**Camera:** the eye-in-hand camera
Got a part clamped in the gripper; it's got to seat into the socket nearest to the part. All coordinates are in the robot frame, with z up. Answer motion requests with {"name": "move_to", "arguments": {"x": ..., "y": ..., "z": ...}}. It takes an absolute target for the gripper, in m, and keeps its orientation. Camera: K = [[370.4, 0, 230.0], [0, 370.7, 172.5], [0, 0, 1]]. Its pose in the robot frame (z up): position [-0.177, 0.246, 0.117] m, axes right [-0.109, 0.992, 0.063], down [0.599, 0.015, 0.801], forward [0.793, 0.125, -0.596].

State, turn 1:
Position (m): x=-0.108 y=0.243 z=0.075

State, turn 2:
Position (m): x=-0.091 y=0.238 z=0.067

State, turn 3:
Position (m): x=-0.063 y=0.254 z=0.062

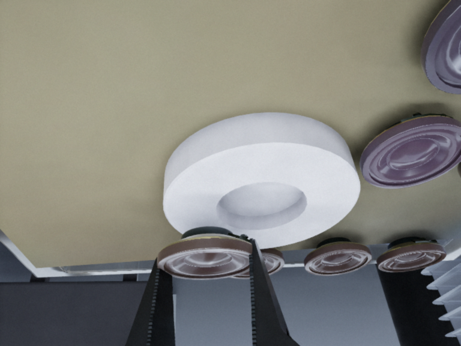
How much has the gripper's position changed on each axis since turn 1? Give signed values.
x=0.045 y=0.011 z=-0.013
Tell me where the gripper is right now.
x=-0.063 y=0.254 z=0.062
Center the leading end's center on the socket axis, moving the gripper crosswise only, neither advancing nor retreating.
{"name": "move_to", "arguments": {"x": -0.065, "y": 0.274, "z": 0.062}}
